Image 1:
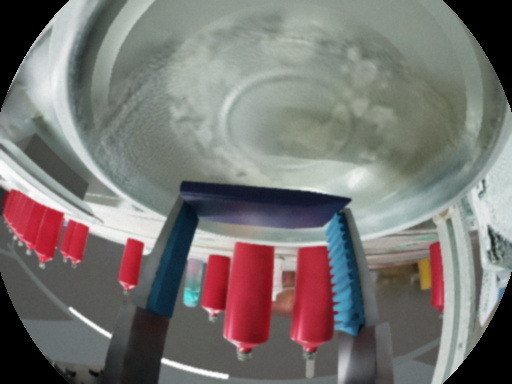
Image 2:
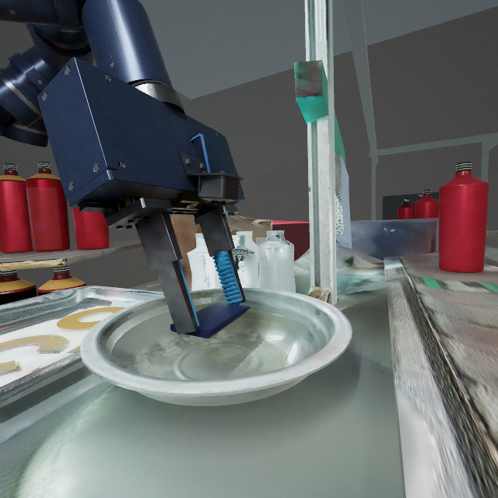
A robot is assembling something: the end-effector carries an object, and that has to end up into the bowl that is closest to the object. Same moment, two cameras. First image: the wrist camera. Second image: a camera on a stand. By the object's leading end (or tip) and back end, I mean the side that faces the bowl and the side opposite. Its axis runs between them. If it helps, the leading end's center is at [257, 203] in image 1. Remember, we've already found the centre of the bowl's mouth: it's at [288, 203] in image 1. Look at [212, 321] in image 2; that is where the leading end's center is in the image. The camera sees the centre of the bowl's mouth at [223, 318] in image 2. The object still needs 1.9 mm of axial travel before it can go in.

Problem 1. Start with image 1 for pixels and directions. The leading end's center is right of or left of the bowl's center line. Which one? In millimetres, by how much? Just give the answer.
13.6 mm left
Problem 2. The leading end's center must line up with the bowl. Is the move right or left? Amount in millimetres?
13.6 mm right
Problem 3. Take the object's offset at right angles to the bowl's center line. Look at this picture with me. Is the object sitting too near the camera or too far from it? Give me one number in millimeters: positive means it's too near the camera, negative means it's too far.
+3.0 mm
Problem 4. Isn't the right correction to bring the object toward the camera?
No
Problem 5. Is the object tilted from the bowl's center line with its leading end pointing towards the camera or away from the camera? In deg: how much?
0.9 degrees towards
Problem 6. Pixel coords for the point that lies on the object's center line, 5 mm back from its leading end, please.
[256, 214]
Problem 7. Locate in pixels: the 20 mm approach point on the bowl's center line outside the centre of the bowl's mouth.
[286, 247]
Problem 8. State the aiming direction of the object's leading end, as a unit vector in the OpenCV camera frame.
[0.10, -0.89, 0.44]
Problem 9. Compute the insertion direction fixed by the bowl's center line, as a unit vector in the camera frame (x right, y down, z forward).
[0.09, -0.89, 0.46]
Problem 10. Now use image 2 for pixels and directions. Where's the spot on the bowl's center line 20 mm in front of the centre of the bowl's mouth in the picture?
[222, 295]
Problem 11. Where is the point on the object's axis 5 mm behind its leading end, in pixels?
[211, 315]
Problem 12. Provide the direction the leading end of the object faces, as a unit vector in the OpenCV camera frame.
[0.03, 0.99, 0.10]
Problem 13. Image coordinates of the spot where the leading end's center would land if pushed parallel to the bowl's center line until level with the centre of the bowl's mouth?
[212, 323]
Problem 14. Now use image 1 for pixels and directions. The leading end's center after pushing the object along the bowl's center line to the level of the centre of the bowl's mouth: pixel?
[258, 199]
